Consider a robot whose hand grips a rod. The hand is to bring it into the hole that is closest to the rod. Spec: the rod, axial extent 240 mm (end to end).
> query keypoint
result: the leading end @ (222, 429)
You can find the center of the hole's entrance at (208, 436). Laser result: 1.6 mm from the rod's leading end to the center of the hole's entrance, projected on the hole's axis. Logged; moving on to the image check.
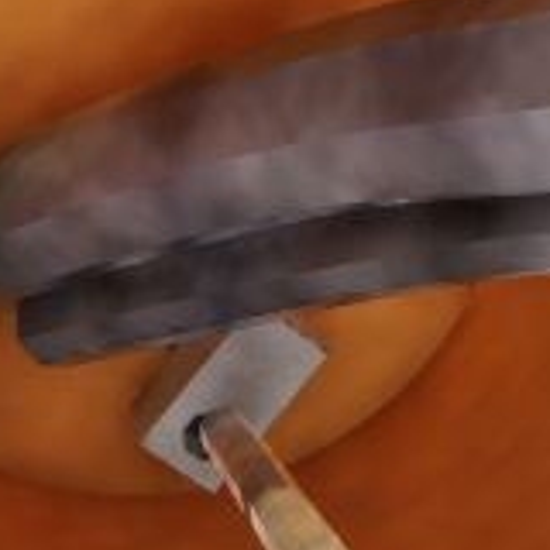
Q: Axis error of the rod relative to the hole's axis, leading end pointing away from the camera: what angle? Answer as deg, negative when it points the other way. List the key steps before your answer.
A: Leading end at (222, 429)
50 mm back along its center line: (265, 490)
If it were straight, that would be at (259, 525)
The difference has a component of 29.4 px towards the camera
At about 5.0 px/mm, that's 29.4 / 5.0 = 5.9 mm
Its tail end leans asin(5.9 / 50) = 7° that way, so its leading end points away from the camera
So: +7

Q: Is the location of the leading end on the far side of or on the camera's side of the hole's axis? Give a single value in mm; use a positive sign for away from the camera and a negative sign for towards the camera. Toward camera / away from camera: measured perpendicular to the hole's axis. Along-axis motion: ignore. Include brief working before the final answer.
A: Leading end at (222, 429), hole at (208, 436)
Gap along the axis ≈ 1.6 mm
Pushed straight in, it lands at (222, 426)
Its miss has a component of 4.6 px towards the camera
Scale that way ≈ 4.32 px/mm
Offset = 4.6 / 4.32 = 1.1 mm
So: -1.1

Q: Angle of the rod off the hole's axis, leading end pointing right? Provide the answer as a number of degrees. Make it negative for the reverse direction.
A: -4

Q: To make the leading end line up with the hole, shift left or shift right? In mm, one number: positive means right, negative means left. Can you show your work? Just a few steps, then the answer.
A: Leading end at (222, 429), hole at (208, 436)
Gap along the axis ≈ 1.6 mm
Pushed straight in, it lands at (222, 426)
Its miss has a component of 16.1 px right
Scale that way ≈ 4.79 px/mm
Offset = 16.1 / 4.79 = 3.4 mm
So: -3.4

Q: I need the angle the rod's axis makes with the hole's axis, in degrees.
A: 8°

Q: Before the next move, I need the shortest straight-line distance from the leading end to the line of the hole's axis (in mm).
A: 3.5 mm
